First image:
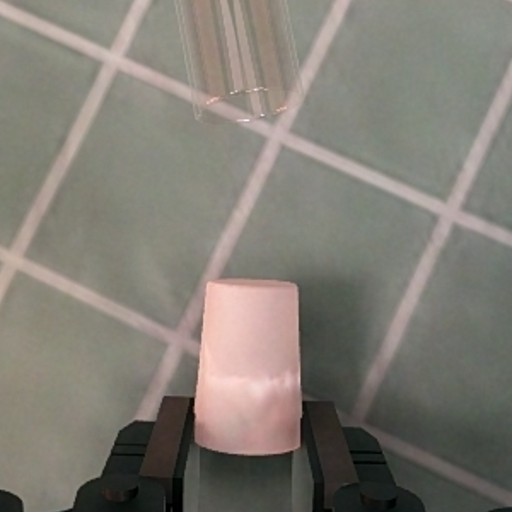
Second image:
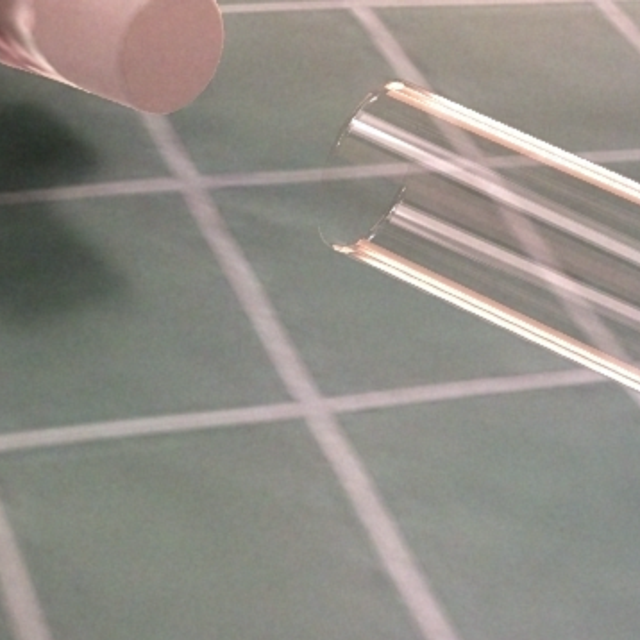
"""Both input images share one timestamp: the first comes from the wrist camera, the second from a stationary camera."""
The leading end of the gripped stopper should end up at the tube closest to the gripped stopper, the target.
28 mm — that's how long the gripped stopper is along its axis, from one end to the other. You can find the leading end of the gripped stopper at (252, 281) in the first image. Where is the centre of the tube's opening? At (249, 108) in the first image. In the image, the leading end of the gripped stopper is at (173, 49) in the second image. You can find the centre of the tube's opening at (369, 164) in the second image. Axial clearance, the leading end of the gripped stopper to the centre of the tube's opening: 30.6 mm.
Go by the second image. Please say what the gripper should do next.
Swing the gripped stopper's tail end 14 degrees toward the viewer, pivoting on its leading end. Shift the gripped stopper 2.7 mm toward the bottom of the picture and 4.3 mm toward the viewer. Then push it straight in.
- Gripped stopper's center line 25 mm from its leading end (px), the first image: (247, 423)
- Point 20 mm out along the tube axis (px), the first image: (269, 217)
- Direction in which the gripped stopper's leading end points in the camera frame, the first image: [0.03, -1.00, -0.04]
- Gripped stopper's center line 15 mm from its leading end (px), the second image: (90, 12)
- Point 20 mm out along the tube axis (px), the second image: (221, 97)
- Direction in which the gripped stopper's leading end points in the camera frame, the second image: [0.73, 0.37, -0.58]
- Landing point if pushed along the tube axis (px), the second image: (395, 149)
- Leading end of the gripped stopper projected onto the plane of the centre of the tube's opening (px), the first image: (221, 113)
